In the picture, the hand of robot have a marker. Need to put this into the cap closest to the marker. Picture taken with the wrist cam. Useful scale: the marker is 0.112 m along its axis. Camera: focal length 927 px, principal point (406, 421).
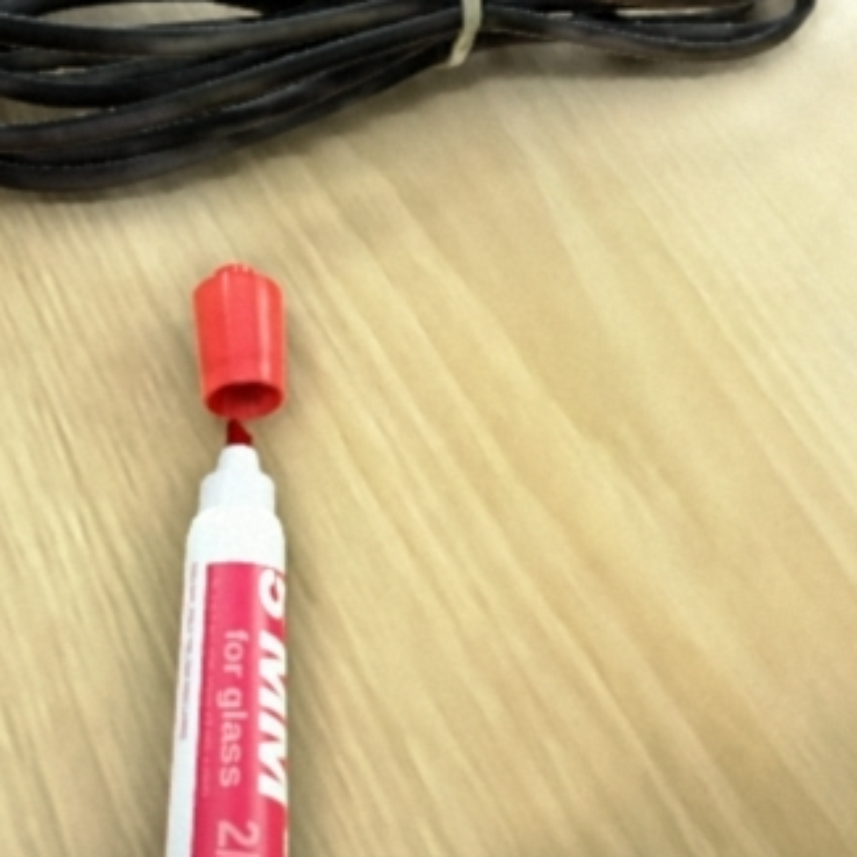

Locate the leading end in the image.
(235, 423)
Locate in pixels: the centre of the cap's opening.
(244, 400)
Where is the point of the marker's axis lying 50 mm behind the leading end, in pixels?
(227, 693)
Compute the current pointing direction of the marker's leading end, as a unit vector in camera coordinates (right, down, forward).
[-0.07, -0.85, 0.52]
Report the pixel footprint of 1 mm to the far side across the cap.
2.8
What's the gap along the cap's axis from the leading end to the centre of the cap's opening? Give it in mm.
3.4 mm
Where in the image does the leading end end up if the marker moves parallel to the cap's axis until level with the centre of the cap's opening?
(234, 407)
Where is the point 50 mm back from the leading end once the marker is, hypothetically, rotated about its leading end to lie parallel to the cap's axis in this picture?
(253, 694)
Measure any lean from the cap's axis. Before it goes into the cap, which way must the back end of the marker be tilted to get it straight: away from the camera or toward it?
The back end must be tilted 2° away from the camera.
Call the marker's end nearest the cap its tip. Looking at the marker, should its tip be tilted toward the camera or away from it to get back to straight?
toward
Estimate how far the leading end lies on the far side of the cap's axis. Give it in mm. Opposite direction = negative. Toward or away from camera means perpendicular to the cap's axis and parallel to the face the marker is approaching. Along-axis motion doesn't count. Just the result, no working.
2.2
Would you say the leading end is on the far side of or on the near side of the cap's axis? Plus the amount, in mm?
Far side, 2.2 mm
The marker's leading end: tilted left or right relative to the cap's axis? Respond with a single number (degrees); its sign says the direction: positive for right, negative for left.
5
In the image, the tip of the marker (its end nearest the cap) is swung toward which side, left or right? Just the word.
right
